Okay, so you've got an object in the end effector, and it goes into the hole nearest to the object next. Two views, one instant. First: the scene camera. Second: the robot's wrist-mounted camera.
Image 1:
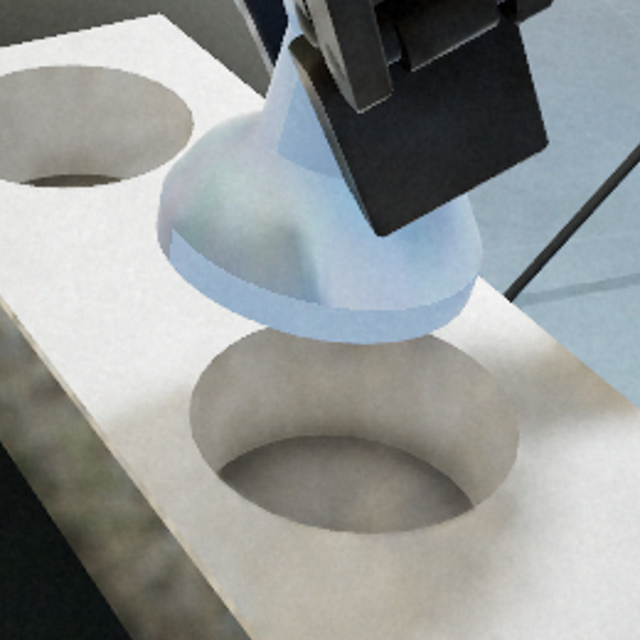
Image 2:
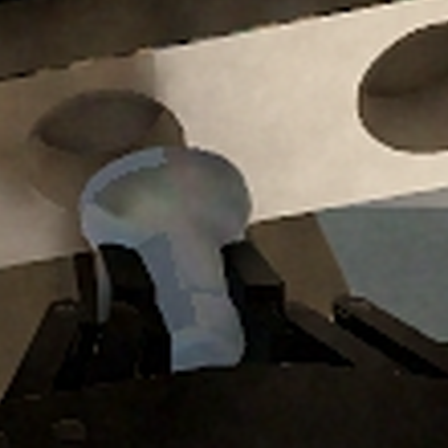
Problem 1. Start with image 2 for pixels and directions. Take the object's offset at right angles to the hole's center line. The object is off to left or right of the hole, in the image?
Right

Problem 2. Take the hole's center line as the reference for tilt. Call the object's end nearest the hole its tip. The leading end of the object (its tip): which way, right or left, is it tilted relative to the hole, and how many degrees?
Right, 1.9°

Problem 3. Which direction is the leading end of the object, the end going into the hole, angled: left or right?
right

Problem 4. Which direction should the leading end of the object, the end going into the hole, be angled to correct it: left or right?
left

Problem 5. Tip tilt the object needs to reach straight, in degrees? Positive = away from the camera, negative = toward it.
+8.3°

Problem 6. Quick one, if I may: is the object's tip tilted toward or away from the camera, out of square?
Toward
